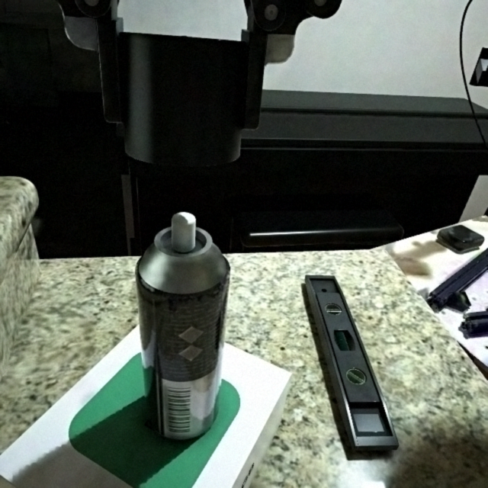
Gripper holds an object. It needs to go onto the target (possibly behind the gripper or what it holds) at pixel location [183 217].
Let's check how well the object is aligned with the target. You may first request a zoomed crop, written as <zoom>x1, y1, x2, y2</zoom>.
<zoom>80, 50, 280, 250</zoom>
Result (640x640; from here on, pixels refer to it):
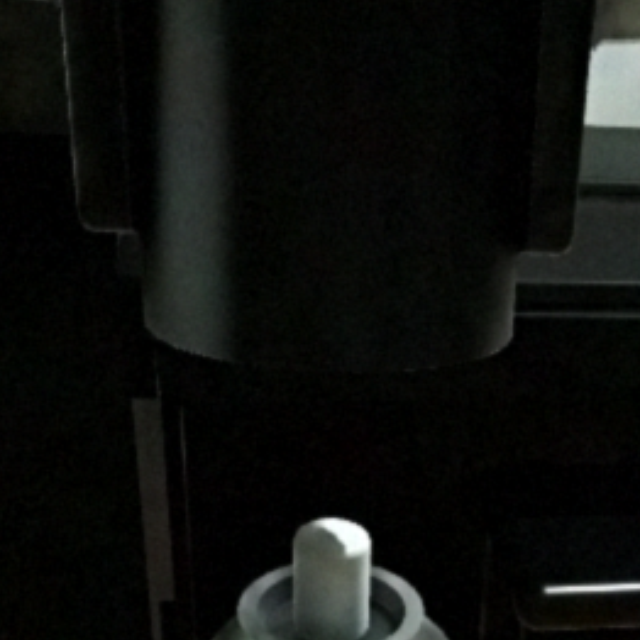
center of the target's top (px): [331, 534]
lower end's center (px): [331, 324]
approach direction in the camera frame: [-0.08, 0.82, 0.56]
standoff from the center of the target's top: 34.5 mm
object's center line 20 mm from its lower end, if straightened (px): [332, 182]
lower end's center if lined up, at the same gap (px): [332, 325]
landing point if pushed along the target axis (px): [331, 533]
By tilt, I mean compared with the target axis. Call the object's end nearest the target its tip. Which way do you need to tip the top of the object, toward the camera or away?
toward
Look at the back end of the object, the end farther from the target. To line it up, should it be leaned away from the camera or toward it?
Toward it
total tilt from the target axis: 9°
